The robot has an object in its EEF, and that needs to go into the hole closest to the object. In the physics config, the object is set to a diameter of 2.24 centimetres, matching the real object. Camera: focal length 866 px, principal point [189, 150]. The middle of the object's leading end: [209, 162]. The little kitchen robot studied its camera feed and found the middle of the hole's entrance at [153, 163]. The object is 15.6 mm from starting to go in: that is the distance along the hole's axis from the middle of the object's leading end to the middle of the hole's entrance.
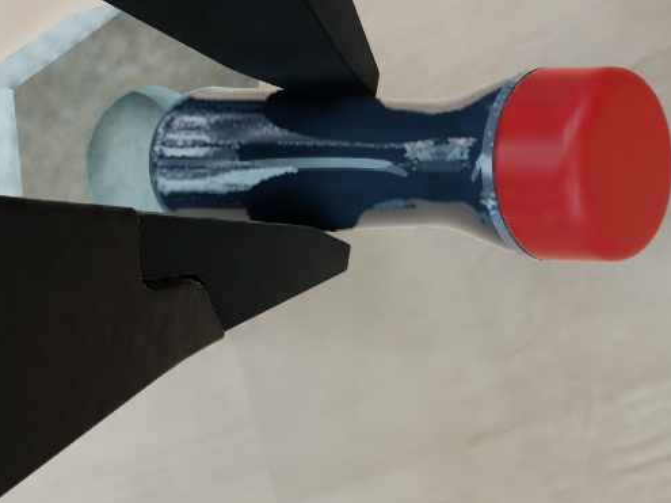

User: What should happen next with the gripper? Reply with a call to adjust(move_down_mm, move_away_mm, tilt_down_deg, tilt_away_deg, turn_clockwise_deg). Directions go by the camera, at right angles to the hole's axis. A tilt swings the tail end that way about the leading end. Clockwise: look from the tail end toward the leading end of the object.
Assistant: adjust(0.3, 0.0, 1, -1, 0)
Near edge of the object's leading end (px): [145, 161]
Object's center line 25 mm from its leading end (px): [329, 163]
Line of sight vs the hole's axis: 31.9°
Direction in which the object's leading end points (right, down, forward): [-0.58, 0.01, 0.81]
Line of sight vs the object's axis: 37.0°
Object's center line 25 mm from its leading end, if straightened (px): [325, 165]
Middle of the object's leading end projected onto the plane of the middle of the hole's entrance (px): [153, 161]
